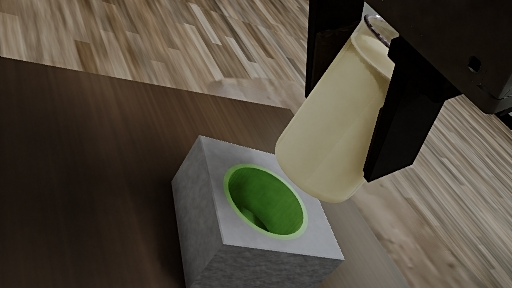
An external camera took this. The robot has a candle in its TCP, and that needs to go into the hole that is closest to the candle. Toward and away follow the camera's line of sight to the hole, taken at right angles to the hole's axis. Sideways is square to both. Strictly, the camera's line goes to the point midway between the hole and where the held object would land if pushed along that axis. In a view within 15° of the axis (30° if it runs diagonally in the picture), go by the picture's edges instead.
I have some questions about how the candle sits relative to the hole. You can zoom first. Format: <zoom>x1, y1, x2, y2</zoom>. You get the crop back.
<zoom>200, 8, 480, 288</zoom>
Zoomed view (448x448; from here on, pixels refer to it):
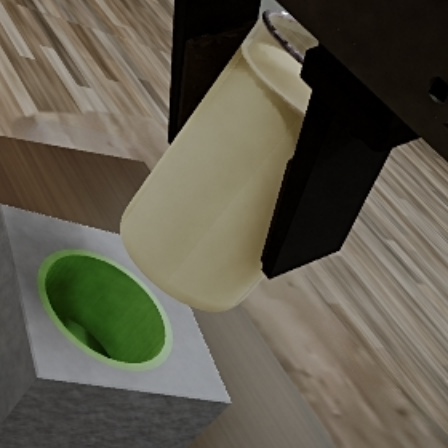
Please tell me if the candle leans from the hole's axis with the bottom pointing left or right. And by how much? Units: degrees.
Right, 1 degree
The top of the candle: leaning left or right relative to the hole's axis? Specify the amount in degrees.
Left, 1 degree
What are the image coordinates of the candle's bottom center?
[179, 258]
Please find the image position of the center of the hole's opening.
[106, 306]
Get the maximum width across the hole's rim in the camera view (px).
140 px
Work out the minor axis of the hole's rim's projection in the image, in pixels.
81 px
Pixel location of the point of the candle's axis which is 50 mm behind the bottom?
[267, 149]
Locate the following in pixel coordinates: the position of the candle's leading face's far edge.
[199, 232]
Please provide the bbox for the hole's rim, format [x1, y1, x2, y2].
[45, 255, 165, 363]
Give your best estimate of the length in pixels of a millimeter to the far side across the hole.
1.6
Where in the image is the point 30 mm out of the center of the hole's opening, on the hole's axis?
[150, 251]
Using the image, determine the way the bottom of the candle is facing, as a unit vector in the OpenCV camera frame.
[-0.48, 0.71, 0.52]
